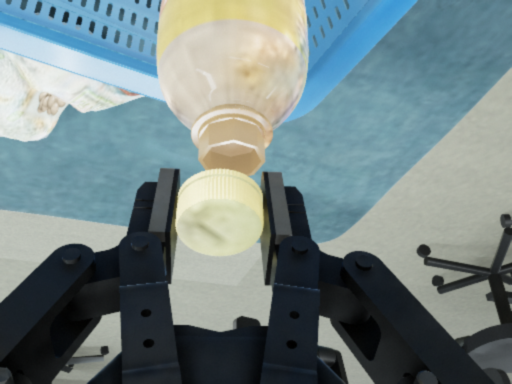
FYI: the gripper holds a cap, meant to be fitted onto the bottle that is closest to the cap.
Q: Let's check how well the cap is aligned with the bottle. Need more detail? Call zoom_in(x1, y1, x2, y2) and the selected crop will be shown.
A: zoom_in(100, 90, 290, 280)
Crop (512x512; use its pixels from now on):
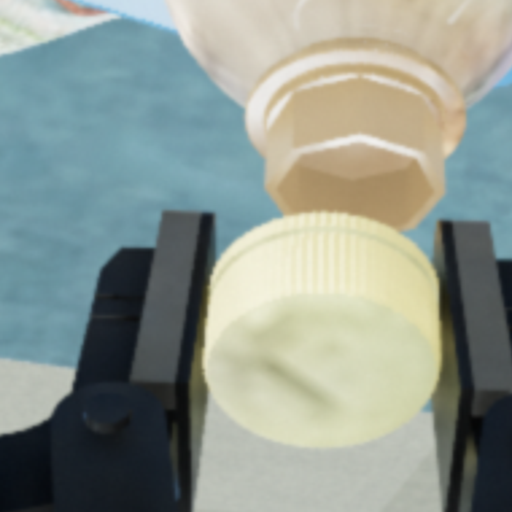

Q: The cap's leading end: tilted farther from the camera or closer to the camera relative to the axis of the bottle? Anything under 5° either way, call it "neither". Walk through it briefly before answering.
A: If it were straight, the cap would be seen about 58° from end-on
It's seen about 44° from end-on
Its back end leans 58 - 44 = 14° closer to the camera, so its leading end points farther from the camera
Final answer: Farther
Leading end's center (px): (324, 298)
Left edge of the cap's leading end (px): (207, 298)
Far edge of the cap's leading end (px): (325, 377)
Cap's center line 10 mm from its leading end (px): (324, 353)
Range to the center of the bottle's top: 20.8 cm
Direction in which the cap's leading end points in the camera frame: [-0.04, -0.69, 0.73]
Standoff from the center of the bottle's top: 18.8 mm
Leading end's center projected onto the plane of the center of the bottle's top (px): (325, 183)
